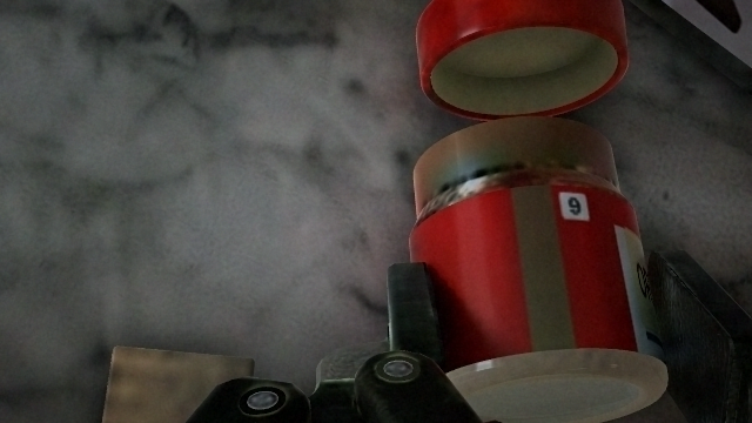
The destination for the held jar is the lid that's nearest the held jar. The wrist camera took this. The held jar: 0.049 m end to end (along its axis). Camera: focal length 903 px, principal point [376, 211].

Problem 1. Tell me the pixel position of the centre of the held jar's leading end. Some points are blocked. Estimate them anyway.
[511, 168]
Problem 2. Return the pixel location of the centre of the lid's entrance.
[523, 77]
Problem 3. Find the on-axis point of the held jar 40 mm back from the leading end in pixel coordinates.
[538, 358]
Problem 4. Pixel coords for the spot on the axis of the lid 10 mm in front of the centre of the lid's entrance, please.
[528, 120]
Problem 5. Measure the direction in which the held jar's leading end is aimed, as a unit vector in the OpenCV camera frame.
[-0.06, -0.90, 0.44]
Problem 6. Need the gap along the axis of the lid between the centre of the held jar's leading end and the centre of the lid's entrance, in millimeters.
20.6 mm
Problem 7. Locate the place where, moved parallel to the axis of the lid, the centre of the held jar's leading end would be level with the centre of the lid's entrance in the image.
[502, 79]
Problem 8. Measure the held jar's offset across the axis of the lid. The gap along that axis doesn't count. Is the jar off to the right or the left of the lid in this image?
The left
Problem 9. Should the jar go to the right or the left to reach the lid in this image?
The right
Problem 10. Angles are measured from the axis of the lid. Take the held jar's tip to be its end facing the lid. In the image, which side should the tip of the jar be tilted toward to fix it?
Right
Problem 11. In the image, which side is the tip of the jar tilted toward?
Left
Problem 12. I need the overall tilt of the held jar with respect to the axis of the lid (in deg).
6°
